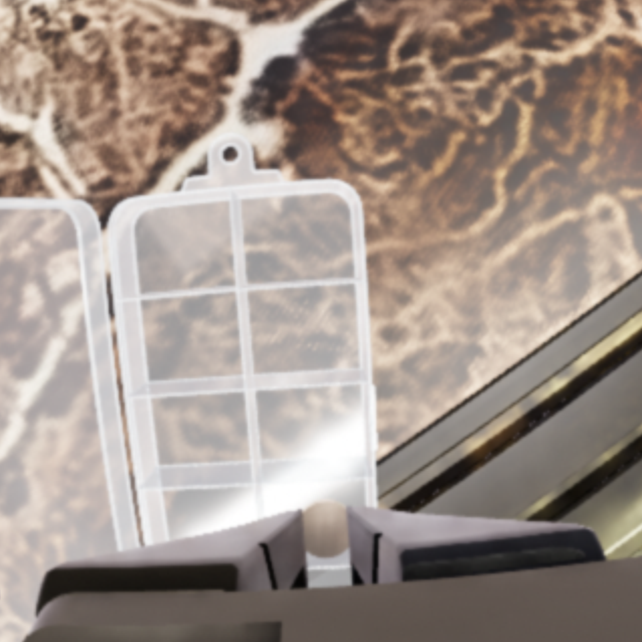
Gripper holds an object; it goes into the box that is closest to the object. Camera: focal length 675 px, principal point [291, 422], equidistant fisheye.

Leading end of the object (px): [325, 525]
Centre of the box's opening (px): [310, 434]
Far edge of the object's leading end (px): [325, 552]
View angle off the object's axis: 16 degrees
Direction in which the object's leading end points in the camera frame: [0.01, -0.13, 0.99]
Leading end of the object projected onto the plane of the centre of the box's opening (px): [323, 472]
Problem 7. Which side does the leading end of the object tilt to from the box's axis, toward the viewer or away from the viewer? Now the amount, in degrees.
Away, 7 degrees
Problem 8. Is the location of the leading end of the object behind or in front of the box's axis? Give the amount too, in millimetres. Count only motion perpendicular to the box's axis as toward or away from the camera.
Behind, 10.2 mm
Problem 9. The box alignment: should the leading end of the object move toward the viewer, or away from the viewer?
Toward
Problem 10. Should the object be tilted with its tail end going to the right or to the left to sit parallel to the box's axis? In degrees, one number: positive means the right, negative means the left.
-1
